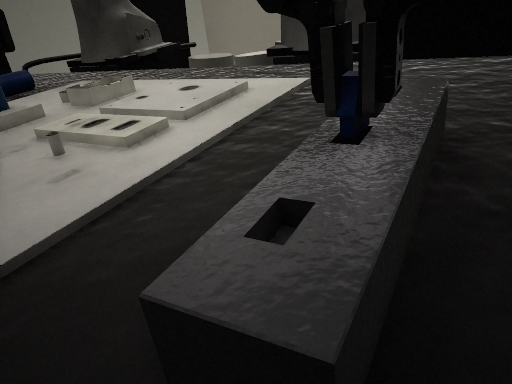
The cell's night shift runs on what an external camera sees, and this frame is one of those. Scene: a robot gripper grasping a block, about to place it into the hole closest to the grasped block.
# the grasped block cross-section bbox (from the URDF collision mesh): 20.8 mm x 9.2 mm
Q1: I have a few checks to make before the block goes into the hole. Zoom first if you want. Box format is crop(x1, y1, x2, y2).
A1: crop(290, 70, 410, 190)
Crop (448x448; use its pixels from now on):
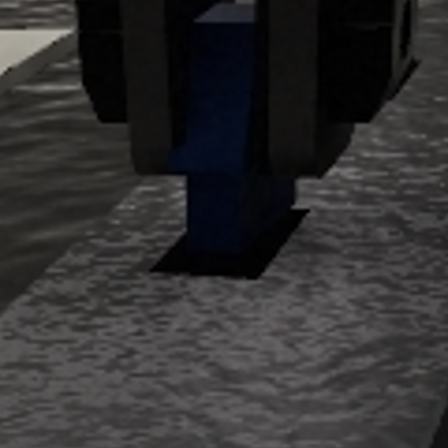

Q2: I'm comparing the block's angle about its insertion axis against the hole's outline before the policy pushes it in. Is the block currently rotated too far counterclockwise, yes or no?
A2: No.

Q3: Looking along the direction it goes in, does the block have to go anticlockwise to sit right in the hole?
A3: Yes

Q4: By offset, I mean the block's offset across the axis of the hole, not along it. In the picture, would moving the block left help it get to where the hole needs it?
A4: Yes

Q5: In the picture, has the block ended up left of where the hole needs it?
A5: No

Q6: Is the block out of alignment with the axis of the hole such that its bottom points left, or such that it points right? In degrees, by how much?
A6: right, 1.0 degrees

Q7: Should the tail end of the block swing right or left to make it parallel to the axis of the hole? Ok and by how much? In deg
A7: right, 1.0 degrees

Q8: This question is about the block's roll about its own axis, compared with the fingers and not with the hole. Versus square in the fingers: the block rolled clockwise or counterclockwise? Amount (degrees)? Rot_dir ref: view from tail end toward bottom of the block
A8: clockwise, 7.0 degrees

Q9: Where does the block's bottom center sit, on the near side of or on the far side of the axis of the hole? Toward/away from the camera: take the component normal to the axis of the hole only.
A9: far side

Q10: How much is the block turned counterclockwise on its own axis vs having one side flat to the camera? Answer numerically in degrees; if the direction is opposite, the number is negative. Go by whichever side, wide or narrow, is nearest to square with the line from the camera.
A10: -23.0

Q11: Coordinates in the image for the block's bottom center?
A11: (243, 225)

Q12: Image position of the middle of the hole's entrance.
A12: (231, 240)

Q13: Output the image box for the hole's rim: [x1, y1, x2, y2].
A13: [147, 205, 310, 280]

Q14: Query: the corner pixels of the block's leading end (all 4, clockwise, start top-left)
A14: (187, 249), (247, 199), (297, 203), (239, 253)

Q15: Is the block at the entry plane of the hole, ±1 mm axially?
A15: yes

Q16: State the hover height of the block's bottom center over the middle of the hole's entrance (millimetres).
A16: 0.6 mm

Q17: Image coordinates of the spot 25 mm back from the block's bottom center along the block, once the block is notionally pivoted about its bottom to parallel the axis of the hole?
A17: (243, 15)

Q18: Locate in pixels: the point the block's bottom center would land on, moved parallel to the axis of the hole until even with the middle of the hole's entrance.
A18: (243, 230)
